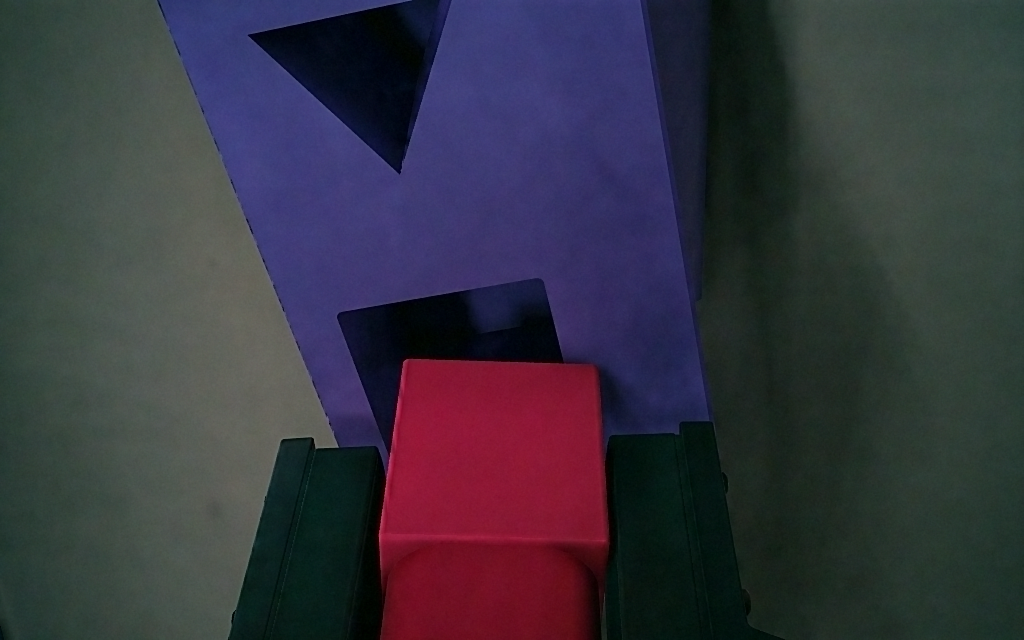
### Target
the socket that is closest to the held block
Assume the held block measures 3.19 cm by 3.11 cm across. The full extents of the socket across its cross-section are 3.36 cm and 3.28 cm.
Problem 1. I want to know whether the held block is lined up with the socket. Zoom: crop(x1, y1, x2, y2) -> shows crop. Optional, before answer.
crop(220, 20, 840, 640)
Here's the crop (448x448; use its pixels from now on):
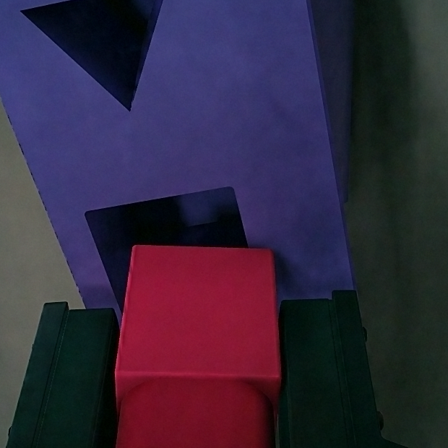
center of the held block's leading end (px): [201, 300]
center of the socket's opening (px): [176, 259]
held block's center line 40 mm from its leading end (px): [196, 437]
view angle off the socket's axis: 39°
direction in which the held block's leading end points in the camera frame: [0.02, -0.58, 0.81]
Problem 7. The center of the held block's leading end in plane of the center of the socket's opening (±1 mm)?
yes
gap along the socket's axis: 0.5 mm
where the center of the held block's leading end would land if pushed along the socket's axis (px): [201, 299]
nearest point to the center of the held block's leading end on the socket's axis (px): [175, 260]
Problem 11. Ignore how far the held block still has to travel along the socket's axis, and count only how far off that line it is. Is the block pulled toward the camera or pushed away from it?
pushed
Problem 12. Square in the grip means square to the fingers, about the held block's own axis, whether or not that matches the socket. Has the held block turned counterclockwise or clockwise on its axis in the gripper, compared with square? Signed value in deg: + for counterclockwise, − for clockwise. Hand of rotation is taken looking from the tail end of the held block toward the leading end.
-5
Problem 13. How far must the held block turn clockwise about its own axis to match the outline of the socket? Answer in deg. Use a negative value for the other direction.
-14
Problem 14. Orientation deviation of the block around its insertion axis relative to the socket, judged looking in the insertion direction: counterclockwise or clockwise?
clockwise
